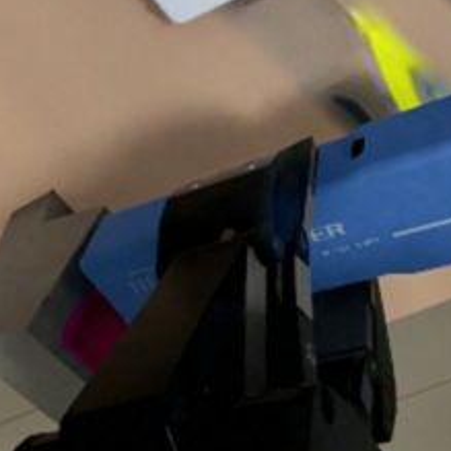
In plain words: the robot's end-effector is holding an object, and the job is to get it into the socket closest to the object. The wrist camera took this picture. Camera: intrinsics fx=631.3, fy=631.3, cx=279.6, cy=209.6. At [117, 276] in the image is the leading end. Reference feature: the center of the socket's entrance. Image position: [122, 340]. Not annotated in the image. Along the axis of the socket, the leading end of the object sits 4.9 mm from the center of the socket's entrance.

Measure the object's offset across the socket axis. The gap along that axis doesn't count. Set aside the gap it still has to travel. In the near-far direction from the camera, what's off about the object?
It's too near the camera.
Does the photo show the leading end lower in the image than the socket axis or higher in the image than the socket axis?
higher
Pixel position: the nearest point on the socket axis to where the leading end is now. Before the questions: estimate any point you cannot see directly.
[132, 338]
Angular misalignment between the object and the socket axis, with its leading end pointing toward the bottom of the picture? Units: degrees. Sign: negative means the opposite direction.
4
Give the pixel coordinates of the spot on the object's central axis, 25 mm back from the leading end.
[181, 257]
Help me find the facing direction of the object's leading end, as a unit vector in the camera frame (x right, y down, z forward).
[-0.90, 0.26, 0.36]
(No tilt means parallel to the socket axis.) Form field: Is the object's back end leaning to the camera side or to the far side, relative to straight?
The back end leans 8° to the far side.
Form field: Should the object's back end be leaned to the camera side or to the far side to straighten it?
The back end should be leaned 8° to the camera side.
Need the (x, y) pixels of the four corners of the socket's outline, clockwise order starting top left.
[105, 272], [168, 340], [138, 407], [65, 340]
